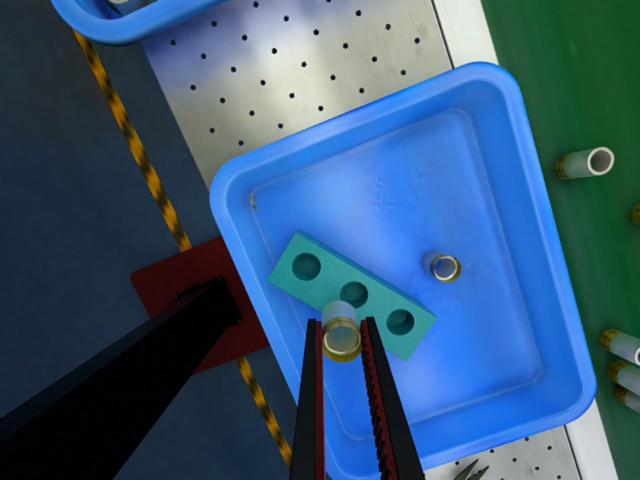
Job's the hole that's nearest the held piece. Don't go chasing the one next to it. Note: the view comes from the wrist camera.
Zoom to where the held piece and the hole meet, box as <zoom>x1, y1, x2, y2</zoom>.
<zoom>250, 240, 370, 360</zoom>
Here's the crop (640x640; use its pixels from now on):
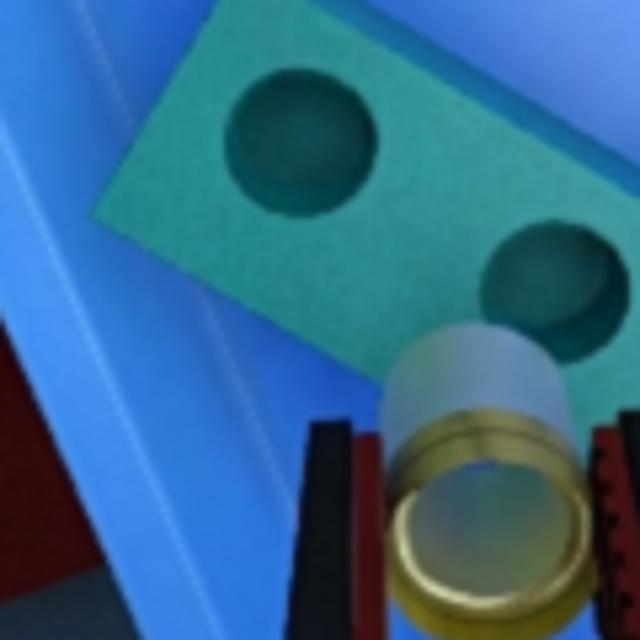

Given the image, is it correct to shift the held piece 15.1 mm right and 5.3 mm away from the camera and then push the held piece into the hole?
No. Swing the held piece's rear end 2.0 degrees right and 5.9 degrees towards the camera, pivoting on its leading end. Then make that move, and guide it straight in.

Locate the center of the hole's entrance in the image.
(554, 293)

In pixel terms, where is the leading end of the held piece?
(473, 404)

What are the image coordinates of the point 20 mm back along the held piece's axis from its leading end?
(485, 501)

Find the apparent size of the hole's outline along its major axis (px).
152

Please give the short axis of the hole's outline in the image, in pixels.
145

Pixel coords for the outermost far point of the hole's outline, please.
(573, 363)

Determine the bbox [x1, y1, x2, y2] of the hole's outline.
[479, 221, 630, 365]

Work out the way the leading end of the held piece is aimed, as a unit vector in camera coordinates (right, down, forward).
[0.01, -0.24, 0.97]

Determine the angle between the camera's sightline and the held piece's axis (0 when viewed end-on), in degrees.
31.0

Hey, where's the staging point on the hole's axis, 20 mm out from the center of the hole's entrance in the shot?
(573, 342)

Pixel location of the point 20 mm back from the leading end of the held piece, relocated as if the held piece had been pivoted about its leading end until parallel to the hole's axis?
(486, 483)

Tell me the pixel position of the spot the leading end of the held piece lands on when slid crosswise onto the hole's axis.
(600, 412)
